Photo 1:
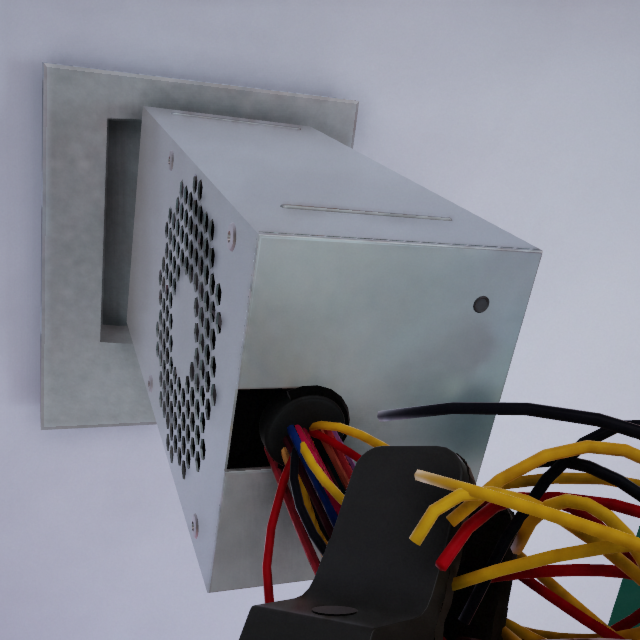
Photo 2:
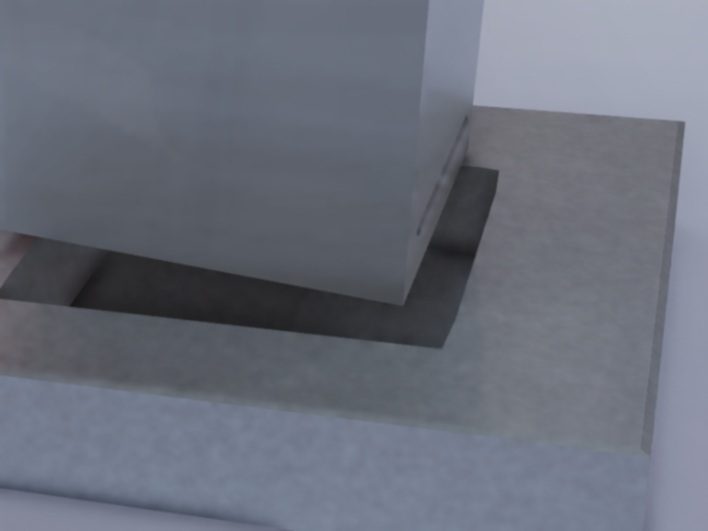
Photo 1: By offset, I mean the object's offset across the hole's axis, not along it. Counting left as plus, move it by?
9 mm

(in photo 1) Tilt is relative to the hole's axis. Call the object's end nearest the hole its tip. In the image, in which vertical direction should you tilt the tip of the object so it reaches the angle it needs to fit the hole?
Down

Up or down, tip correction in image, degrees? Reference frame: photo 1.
Down 5°

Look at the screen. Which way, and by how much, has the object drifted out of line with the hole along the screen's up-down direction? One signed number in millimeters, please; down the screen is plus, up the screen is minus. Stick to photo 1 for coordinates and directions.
-6 mm

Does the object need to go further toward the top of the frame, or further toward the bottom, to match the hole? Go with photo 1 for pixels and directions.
Further toward the bottom
